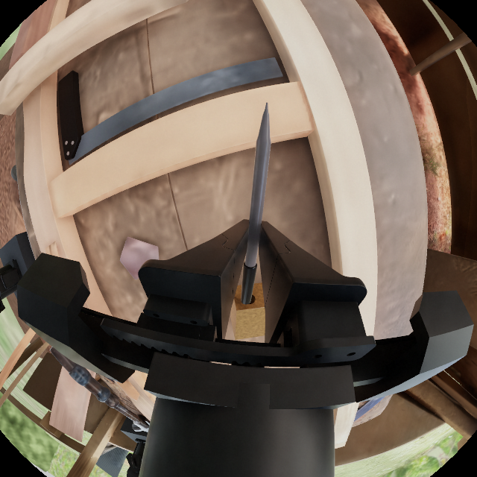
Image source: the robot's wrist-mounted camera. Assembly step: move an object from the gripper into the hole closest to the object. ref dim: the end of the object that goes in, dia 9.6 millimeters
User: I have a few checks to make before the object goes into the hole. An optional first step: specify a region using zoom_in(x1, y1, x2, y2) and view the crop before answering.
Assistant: zoom_in(200, 250, 300, 350)
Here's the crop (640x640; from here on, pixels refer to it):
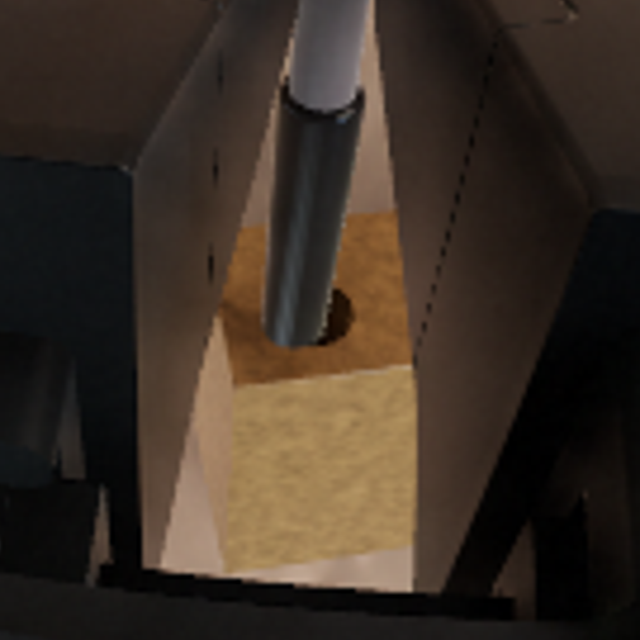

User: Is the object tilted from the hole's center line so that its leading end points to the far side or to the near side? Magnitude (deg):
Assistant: 2 degrees to the far side

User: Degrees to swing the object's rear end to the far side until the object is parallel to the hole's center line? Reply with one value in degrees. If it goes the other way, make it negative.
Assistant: 2
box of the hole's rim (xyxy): [265, 279, 354, 347]
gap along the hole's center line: 4.4 mm
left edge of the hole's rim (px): x=265, y=308
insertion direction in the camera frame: [-0.04, 0.83, 0.56]
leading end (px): x=292, y=330
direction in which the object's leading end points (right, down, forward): [-0.05, 0.81, 0.58]
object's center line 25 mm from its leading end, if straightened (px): x=305, y=198
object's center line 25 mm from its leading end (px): x=308, y=202
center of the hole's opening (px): x=310, y=313

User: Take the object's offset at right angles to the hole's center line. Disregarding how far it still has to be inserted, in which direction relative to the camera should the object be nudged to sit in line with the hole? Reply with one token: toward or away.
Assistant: away

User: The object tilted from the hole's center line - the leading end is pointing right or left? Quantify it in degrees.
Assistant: 1 degree left
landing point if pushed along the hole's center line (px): x=290, y=350
